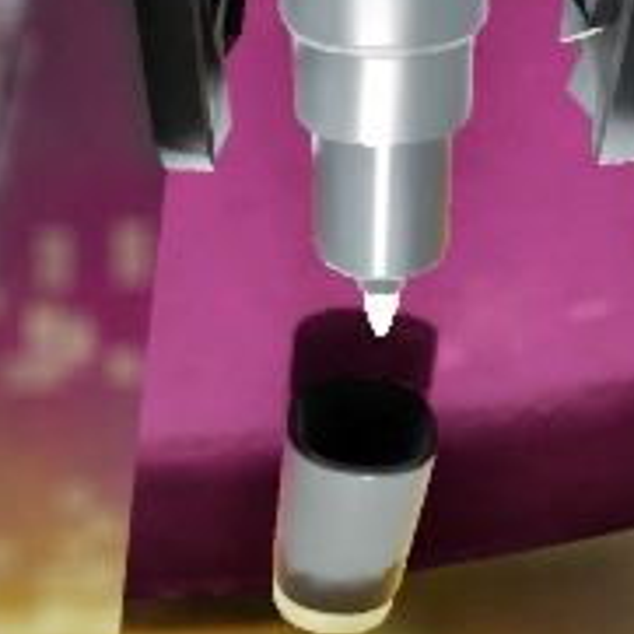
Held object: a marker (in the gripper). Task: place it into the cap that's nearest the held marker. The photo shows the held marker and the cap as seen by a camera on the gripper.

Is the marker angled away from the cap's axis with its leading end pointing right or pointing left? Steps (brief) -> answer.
Leading end at [380, 330]
30 mm back along its center line: [383, 1]
If it were straight, that would be at [434, 9]
The difference has a component of 51.8 px left
At about 14.41 px/mm, that's 51.8 / 14.41 = 3.6 mm
Its back end leans asin(3.6 / 30) = 7° that way, so its leading end points right
Answer: Right
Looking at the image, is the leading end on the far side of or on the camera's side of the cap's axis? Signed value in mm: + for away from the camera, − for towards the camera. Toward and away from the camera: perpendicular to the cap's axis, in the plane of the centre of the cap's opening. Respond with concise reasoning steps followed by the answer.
Leading end at [380, 330], cap at [363, 420]
Gap along the axis ≈ 17.4 mm
Pushed straight in, it lands at [355, 471]
Its miss has a component of 52.1 px towards the camera
Scale that way ≈ 7.7 px/mm
Offset = 52.1 / 7.7 = 6.8 mm
Answer: -6.8
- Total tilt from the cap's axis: 7 deg
